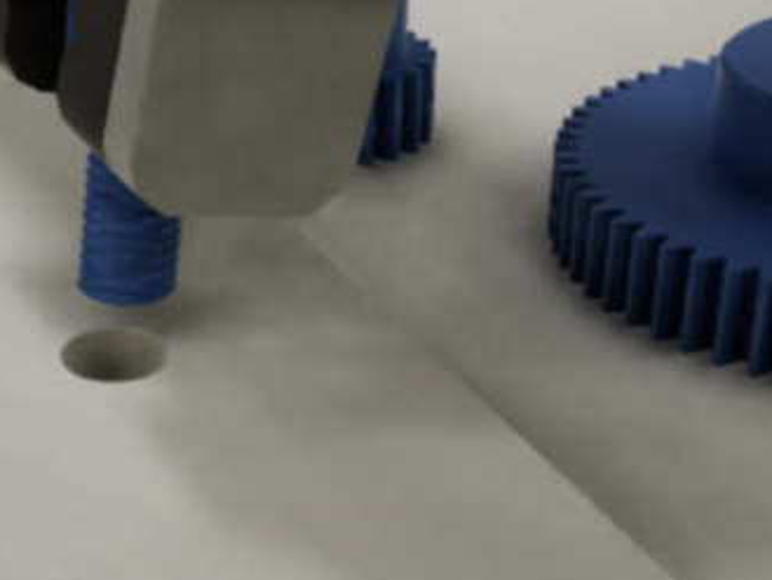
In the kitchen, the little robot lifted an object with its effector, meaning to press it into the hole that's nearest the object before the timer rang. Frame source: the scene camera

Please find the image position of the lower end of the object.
(126, 285)
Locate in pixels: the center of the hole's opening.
(115, 352)
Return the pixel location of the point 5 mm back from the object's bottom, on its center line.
(131, 230)
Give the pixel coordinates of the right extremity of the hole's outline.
(170, 350)
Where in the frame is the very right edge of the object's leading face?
(176, 287)
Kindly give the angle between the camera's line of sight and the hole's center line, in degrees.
60 deg
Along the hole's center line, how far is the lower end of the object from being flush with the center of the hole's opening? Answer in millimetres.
4 mm
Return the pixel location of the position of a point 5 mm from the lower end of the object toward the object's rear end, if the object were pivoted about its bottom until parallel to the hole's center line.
(124, 231)
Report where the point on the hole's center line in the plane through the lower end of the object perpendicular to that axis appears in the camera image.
(114, 314)
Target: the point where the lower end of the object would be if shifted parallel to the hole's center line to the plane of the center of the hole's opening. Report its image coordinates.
(127, 322)
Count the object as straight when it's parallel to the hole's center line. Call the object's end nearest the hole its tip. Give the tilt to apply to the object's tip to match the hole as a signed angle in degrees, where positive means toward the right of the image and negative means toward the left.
+6°
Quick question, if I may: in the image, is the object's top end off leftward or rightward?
It is off 6° rightward.
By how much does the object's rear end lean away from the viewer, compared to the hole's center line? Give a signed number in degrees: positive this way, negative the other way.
1
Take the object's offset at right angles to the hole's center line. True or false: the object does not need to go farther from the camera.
True
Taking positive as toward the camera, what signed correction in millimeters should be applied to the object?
+5 mm
